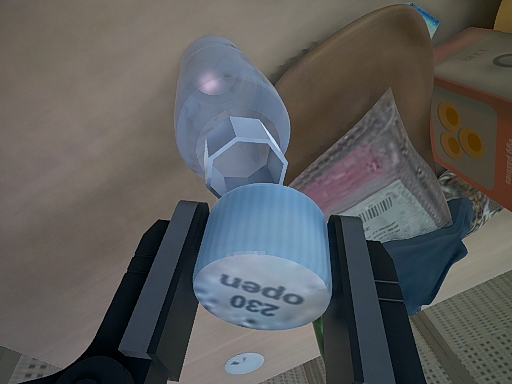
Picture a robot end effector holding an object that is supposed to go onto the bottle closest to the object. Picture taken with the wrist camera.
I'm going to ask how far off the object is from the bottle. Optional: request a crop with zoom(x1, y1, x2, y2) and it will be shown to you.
zoom(120, 90, 370, 340)
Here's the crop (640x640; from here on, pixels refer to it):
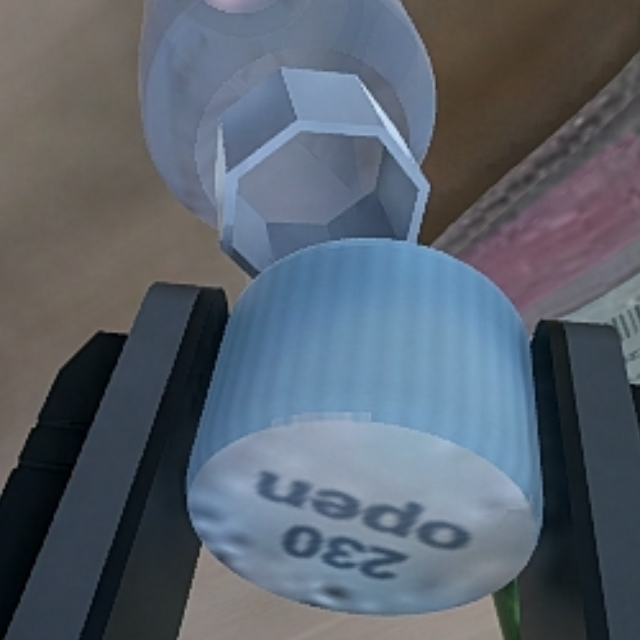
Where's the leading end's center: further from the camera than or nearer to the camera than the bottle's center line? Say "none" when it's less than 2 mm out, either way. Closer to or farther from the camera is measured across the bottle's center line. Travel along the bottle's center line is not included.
Further
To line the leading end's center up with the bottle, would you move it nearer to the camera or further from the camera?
Nearer
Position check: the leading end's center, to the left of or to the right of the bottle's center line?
Right
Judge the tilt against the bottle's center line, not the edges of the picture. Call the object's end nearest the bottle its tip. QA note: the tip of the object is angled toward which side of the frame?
Right
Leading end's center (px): (376, 353)
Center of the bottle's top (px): (325, 217)
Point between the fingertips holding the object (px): (371, 400)
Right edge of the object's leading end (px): (528, 336)
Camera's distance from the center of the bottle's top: 9.6 cm
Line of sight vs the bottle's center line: 32 deg
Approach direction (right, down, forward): [-0.19, -0.56, 0.81]
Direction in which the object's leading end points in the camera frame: [0.10, -0.62, 0.78]
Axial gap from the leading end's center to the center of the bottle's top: 20.6 mm
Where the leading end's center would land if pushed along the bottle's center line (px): (342, 253)
